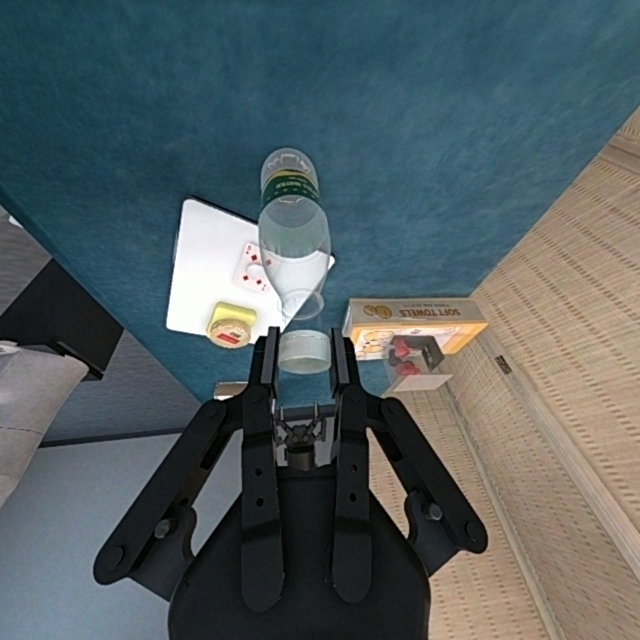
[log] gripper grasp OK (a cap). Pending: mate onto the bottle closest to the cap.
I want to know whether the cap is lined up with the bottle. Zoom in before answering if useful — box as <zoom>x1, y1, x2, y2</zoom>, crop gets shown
<zoom>260, 300, 360, 400</zoom>
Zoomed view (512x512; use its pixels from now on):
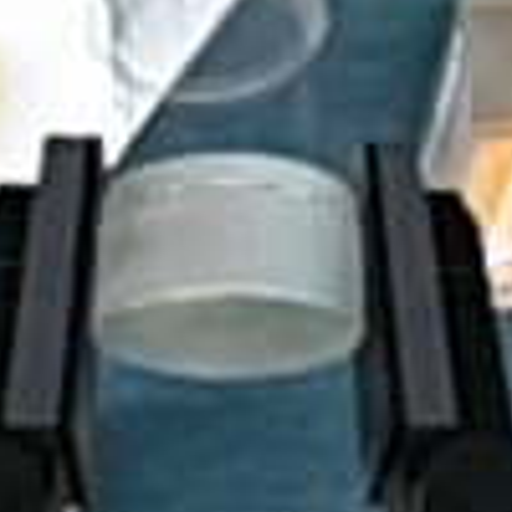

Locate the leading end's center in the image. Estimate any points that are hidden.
[230, 208]

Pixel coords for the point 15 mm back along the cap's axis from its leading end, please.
[229, 328]

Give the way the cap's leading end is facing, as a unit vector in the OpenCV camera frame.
[-0.02, -0.87, 0.48]

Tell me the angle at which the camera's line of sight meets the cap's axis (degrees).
66 degrees

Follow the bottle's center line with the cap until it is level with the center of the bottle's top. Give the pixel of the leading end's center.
[225, 158]

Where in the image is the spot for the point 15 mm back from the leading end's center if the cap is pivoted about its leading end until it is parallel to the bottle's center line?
[241, 321]

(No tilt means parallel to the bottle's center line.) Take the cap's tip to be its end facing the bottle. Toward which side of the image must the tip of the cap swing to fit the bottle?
Left

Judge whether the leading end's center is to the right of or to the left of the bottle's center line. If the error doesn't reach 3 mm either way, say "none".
none

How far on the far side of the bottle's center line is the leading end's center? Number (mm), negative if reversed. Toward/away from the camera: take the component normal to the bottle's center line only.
4.6

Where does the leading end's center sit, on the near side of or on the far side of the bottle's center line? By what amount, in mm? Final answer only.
far side, 4.6 mm

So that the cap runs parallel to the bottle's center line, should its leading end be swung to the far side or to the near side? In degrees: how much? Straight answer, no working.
far side, 8 degrees
